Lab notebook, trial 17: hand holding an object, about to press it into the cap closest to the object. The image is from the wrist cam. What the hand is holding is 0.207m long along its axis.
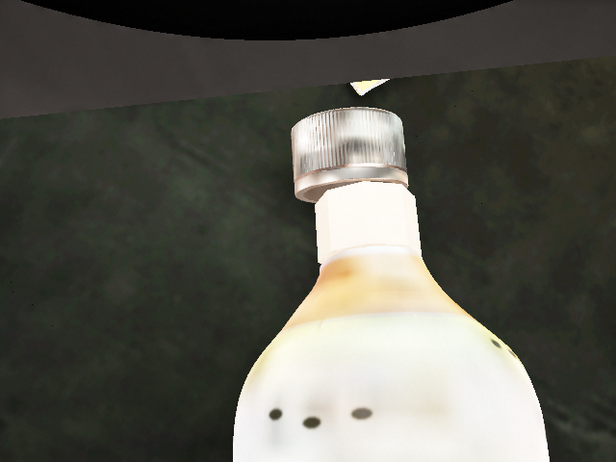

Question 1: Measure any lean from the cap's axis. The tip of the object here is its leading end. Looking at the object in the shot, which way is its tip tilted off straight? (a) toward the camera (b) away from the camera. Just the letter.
b

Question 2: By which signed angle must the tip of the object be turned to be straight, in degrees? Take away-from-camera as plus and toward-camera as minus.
-10.3°

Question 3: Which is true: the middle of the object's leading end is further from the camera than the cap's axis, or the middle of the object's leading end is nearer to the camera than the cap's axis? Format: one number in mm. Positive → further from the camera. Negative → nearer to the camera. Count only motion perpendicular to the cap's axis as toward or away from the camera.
-11.5

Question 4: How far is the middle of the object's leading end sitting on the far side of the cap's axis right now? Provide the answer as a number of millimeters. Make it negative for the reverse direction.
-11.5

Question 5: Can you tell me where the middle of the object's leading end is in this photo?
(364, 200)

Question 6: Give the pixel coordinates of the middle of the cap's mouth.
(351, 191)

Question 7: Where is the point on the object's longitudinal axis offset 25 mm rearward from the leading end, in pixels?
(372, 297)

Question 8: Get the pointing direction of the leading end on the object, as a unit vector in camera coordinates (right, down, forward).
[-0.05, -0.95, 0.31]

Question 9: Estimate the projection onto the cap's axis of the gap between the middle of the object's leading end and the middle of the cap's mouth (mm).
4.9 mm

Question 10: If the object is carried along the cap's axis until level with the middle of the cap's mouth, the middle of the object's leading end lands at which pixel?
(363, 181)
